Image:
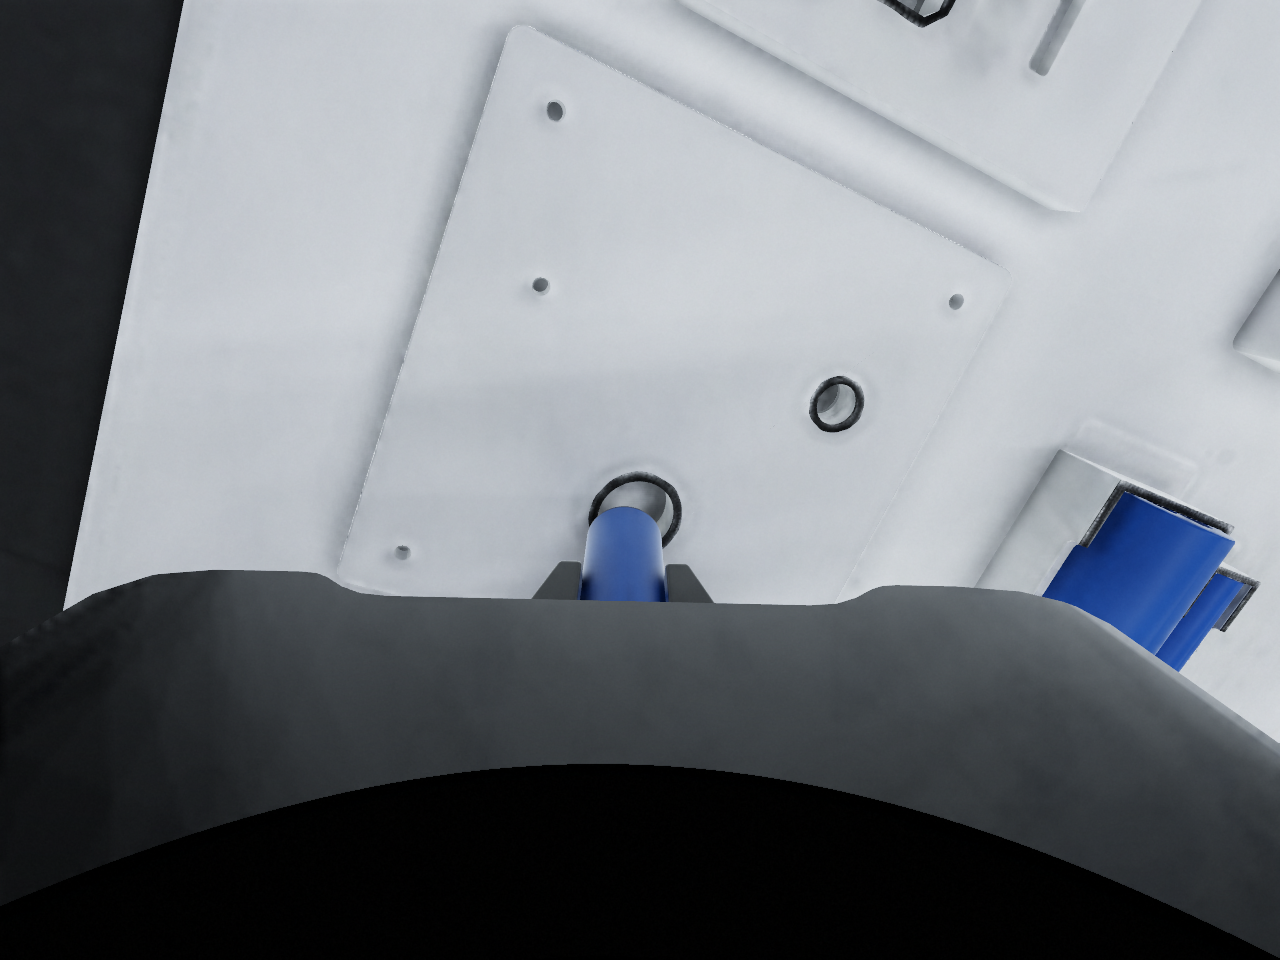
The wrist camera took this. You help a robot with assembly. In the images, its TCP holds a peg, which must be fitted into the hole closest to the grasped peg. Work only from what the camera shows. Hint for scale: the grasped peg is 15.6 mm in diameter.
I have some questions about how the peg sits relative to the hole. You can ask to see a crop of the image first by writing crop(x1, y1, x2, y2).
crop(500, 440, 690, 630)
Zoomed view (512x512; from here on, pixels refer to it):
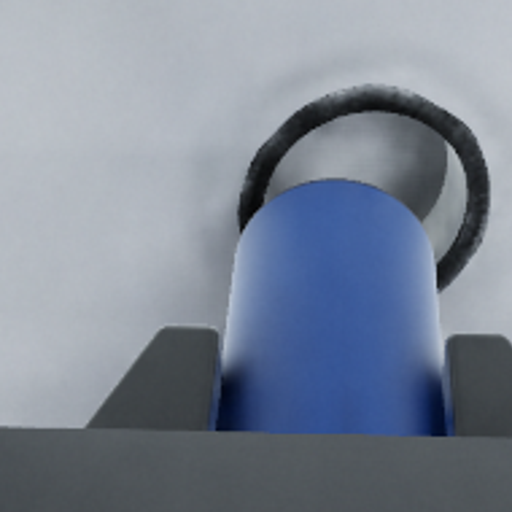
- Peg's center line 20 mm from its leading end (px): x=331, y=395
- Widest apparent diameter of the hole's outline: 211 px
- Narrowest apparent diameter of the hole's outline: 185 px
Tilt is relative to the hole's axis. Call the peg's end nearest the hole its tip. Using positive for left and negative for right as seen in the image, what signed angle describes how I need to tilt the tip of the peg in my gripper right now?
10°
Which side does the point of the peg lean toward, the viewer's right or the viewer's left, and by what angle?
The viewer's right, 10°
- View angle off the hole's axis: 28 deg
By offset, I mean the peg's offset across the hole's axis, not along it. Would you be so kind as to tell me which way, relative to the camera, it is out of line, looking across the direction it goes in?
Away from the camera
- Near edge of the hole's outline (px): x=330, y=119
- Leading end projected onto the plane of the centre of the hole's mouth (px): x=322, y=234
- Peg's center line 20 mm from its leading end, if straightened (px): x=385, y=399
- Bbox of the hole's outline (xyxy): [263, 111, 469, 302]
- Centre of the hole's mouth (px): x=366, y=208
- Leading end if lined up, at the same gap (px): x=381, y=240
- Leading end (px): x=334, y=267
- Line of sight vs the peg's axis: 26 deg
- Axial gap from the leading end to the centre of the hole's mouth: 6 mm
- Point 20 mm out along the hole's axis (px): x=419, y=328
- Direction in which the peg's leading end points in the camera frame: [-0.01, -0.37, 0.93]
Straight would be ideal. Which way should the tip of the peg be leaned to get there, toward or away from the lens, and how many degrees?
Toward the lens, 5°
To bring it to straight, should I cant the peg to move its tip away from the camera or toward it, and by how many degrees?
Tip toward the camera, 5°
